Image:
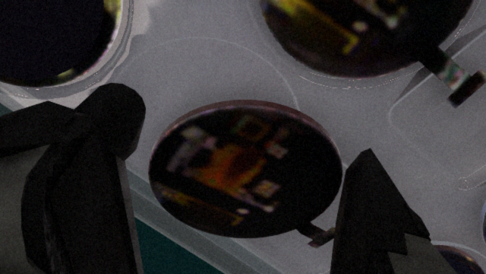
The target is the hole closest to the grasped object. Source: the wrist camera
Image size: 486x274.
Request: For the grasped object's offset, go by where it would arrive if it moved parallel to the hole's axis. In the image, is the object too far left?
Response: No
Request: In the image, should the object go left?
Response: Yes
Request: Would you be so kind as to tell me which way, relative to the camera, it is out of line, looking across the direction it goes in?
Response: Away from the camera
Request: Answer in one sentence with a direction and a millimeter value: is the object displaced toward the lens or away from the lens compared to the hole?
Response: It is displaced 6 mm away from the lens.
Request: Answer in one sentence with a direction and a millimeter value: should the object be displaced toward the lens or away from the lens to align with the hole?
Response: It should be displaced 6 mm toward the lens.
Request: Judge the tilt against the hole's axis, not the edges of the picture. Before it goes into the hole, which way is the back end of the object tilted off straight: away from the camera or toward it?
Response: The back end is tilted 11° away from the camera.
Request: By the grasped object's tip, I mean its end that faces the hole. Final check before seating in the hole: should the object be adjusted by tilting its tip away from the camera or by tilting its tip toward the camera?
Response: It should be adjusted by tilting its tip 11° away from the camera.
